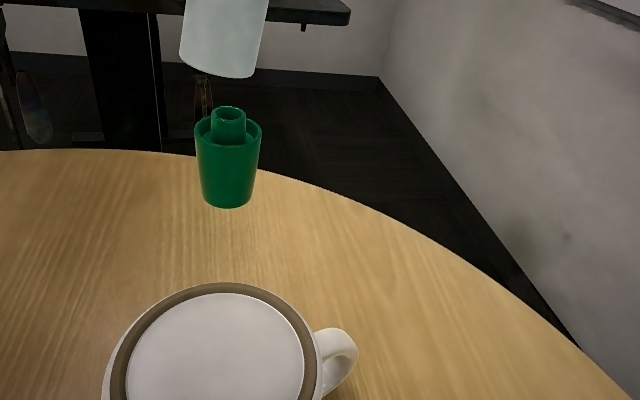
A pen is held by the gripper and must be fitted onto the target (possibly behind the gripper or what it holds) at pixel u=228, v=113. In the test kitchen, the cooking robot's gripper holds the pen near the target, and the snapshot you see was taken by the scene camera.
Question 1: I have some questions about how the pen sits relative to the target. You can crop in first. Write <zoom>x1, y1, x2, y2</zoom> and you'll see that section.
<zoom>100, 0, 310, 210</zoom>
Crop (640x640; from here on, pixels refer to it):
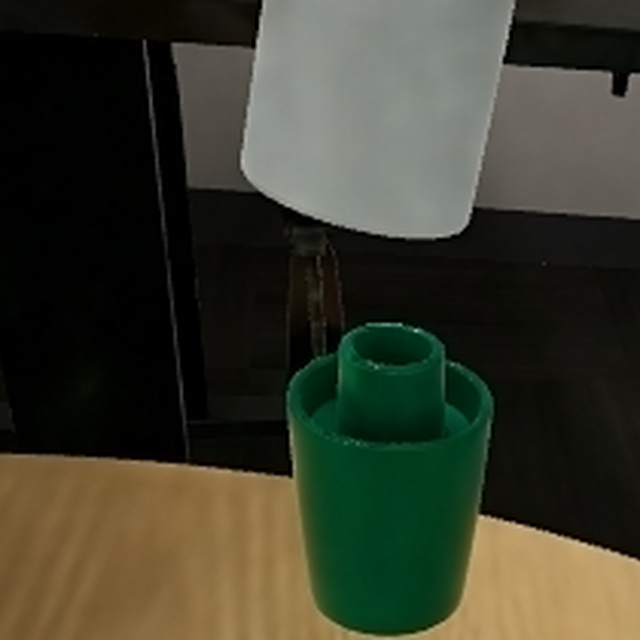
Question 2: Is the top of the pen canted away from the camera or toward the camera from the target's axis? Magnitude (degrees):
away, 5°
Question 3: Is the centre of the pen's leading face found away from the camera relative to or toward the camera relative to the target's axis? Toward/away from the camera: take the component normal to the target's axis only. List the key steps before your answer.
Lower end at (357, 197), target at (392, 345)
Gap along the axis ≈ 14.1 mm
Pushed straight on, it lands at (356, 352)
Its miss has a component of 9.8 px toward the camera
Scale that way ≈ 5.4 px/mm
Offset = 9.8 / 5.4 = 1.8 mm
=> toward
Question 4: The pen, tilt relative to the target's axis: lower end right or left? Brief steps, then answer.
Lower end at (357, 197)
10 mm back along its center line: (378, 70)
If it were straight, that would be at (357, 70)
The difference has a component of 21.6 px right
At about 13.44 px/mm, that's 21.6 / 13.44 = 1.6 mm
Its top leans asin(1.6 / 10) = 9° that way, so its lower end points left
=> left
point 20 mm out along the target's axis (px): (397, 120)
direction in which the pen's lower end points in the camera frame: [-0.29, 0.82, 0.50]
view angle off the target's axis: 62°
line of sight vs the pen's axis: 74°
